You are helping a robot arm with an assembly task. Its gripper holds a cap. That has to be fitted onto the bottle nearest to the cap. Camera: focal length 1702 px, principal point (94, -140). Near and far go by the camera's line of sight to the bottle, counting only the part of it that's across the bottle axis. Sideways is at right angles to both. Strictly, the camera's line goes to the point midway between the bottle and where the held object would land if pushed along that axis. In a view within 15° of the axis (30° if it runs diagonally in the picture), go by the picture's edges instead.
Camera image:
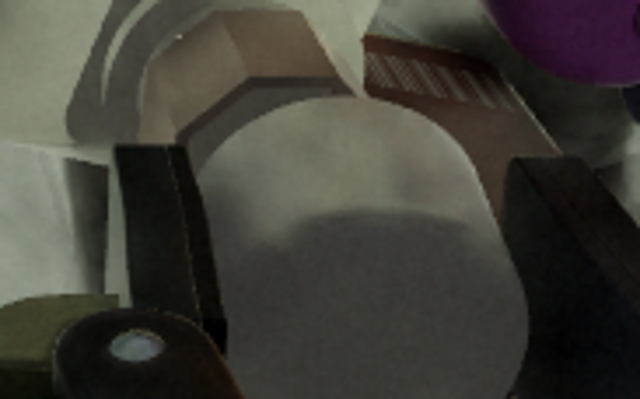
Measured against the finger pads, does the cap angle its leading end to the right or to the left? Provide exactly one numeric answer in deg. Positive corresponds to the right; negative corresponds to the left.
0
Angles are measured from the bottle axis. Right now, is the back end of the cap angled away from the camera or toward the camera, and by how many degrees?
Toward the camera, 6 degrees
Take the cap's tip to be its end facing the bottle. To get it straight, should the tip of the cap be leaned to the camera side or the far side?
Lean it 6° to the camera side.
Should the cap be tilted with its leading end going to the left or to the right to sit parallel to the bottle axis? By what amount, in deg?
left, 6 degrees
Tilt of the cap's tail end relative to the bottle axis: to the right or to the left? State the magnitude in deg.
left, 6 degrees
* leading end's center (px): (332, 230)
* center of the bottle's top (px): (278, 174)
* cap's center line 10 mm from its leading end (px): (350, 292)
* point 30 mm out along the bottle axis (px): (370, 368)
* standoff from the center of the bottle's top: 11 mm
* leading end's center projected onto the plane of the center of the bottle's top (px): (301, 167)
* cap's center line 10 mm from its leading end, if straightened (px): (365, 295)
